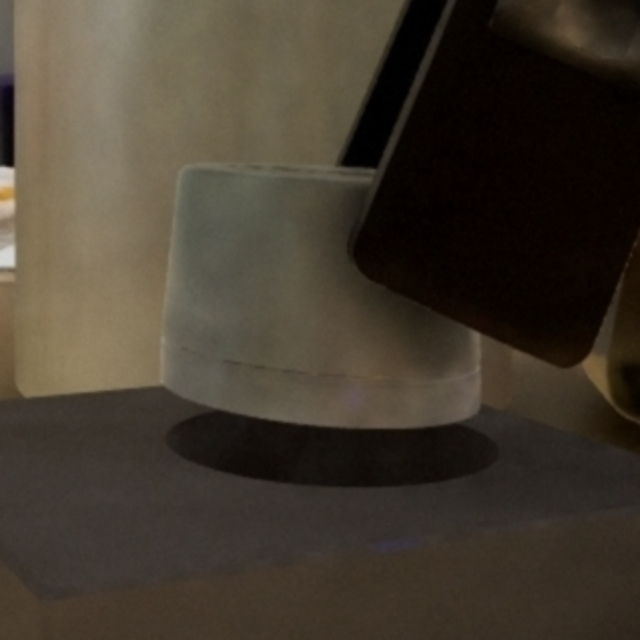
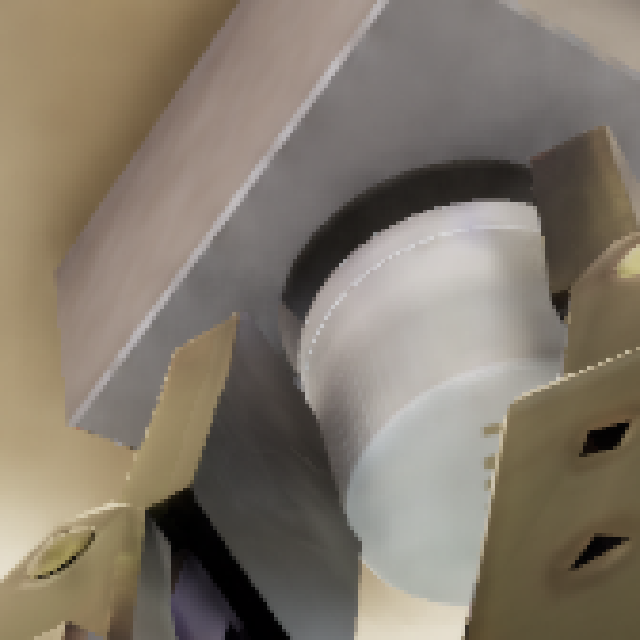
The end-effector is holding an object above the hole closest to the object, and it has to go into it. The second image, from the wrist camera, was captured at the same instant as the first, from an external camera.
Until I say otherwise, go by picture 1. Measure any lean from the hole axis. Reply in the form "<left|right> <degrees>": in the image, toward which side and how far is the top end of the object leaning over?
right 3.4
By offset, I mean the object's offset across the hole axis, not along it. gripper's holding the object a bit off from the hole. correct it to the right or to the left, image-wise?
to the right
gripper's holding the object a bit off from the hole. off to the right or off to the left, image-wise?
to the left
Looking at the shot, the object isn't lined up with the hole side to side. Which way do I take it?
Right
